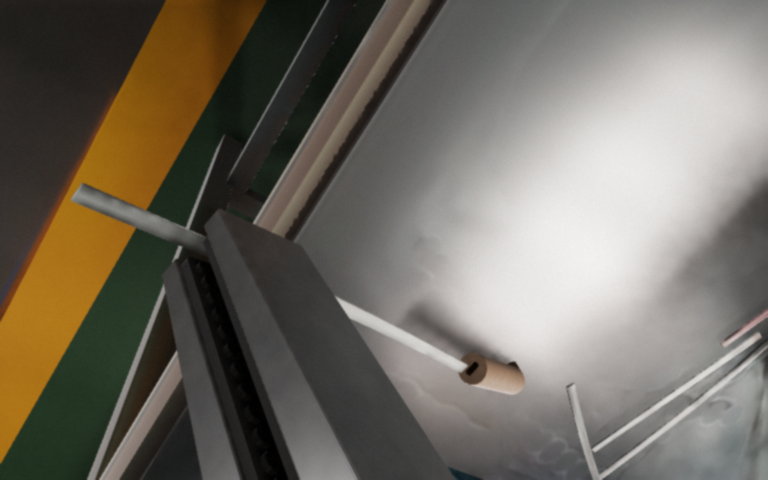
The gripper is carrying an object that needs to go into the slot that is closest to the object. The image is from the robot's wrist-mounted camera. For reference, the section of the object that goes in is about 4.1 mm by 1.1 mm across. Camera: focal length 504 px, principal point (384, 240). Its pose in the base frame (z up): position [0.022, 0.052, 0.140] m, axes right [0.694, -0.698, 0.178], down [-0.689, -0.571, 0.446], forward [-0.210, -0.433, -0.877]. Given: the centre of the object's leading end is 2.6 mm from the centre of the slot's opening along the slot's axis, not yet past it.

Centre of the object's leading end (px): (463, 368)
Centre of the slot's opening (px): (472, 368)
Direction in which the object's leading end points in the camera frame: [0.61, 0.40, 0.69]
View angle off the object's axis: 32.0°
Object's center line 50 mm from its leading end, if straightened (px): (375, 342)
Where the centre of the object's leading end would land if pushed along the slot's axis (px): (467, 369)

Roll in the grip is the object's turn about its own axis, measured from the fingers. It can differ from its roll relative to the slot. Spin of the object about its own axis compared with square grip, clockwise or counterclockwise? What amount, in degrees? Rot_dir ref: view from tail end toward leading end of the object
Counterclockwise, 4.4°

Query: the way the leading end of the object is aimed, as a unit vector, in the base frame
[0.00, -0.95, -0.32]

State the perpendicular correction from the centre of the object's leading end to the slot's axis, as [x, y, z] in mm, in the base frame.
[1.5, -0.4, 0.9]

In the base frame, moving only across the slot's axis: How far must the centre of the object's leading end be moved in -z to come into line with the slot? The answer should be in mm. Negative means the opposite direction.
-0.9

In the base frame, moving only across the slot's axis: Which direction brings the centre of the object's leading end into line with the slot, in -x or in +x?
+x

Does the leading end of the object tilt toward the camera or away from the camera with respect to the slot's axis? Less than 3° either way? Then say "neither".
Toward

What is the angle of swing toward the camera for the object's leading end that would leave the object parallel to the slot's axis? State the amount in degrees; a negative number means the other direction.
-5.9

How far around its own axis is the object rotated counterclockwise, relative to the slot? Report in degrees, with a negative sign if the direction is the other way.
-1.4

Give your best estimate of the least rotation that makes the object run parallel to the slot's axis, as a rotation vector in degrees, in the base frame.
[7, 0, 0]

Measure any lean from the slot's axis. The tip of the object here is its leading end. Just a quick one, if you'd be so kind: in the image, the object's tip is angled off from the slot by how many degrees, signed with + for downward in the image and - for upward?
+4.4°

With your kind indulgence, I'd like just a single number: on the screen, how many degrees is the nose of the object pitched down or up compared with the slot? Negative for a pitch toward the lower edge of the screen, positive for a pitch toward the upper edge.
-4.4°

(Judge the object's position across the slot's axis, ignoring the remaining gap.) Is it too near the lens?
No

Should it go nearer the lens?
Yes
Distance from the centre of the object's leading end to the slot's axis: 1.8 mm
